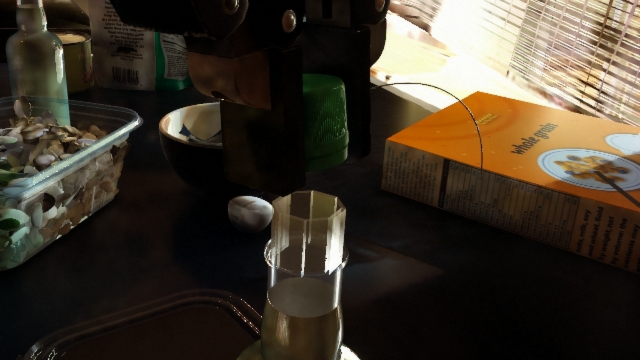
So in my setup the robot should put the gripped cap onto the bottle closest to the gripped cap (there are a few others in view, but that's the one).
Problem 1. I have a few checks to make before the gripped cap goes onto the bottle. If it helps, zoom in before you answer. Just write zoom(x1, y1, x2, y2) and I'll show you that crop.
zoom(200, 80, 380, 260)
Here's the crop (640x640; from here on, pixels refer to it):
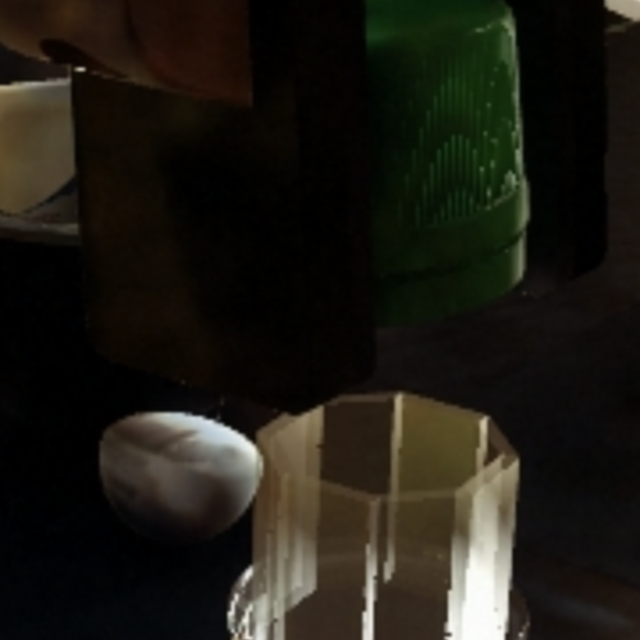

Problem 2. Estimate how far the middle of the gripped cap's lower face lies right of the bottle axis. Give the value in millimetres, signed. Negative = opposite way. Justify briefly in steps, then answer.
Bottom at [364, 276], bottle at [387, 444]
Gap along the axis ≈ 13.1 mm
Pushed straight on, it lands at [357, 429]
Its miss has a component of 30.8 px left
Scale that way ≈ 12.63 px/mm
Offset = 30.8 / 12.63 = 2.4 mm
So: -2.4

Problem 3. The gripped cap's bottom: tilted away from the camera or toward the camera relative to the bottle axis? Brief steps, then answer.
If it were straight, the gripped cap would be seen about 69° from end-on
It's seen about 71° from end-on
Its top leans 71 - 69 = 2° away from the camera, so its bottom points toward the camera
So: toward

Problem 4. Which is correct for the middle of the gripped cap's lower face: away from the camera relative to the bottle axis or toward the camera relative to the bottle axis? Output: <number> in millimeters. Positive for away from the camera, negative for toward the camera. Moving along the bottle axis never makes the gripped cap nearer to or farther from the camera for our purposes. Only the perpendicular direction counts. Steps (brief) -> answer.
Bottom at [364, 276], bottle at [387, 444]
Gap along the axis ≈ 13.1 mm
Pushed straight on, it lands at [357, 429]
Its miss has a component of 13.4 px away from the camera
Scale that way ≈ 5.39 px/mm
Offset = 13.4 / 5.39 = 2.5 mm
So: 2.5

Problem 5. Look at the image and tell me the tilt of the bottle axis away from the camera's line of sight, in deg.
65°
